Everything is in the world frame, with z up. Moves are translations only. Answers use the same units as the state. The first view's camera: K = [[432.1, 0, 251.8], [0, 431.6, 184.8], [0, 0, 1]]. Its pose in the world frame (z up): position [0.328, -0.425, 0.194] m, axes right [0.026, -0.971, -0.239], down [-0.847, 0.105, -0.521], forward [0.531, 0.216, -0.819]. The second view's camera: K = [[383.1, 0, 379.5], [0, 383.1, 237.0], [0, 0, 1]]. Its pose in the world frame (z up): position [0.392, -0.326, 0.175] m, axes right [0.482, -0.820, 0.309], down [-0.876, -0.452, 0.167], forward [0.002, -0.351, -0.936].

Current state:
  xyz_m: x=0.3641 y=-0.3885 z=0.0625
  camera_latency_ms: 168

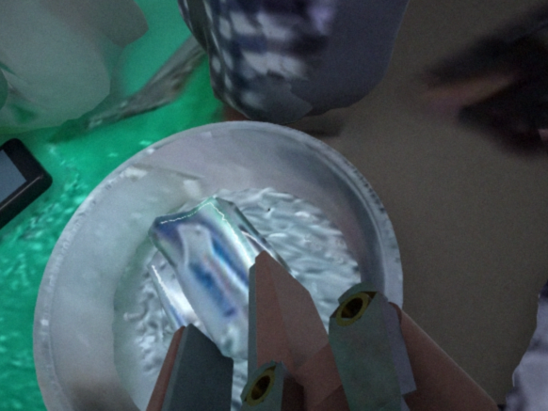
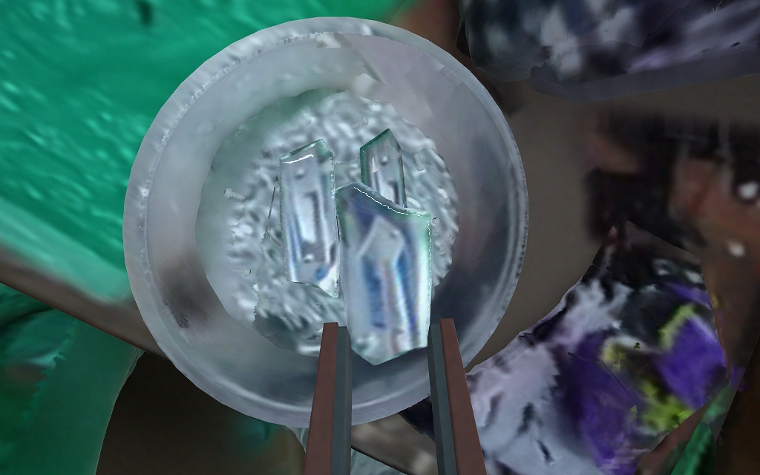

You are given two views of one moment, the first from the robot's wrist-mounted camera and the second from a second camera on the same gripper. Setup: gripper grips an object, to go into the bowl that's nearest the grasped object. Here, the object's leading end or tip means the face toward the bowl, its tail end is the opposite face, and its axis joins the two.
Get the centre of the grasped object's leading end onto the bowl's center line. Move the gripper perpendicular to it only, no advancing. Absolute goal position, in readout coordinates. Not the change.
x=0.3742 y=-0.3757 z=0.0625
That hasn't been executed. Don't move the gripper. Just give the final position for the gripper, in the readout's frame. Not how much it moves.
x=0.3641 y=-0.3885 z=0.0625
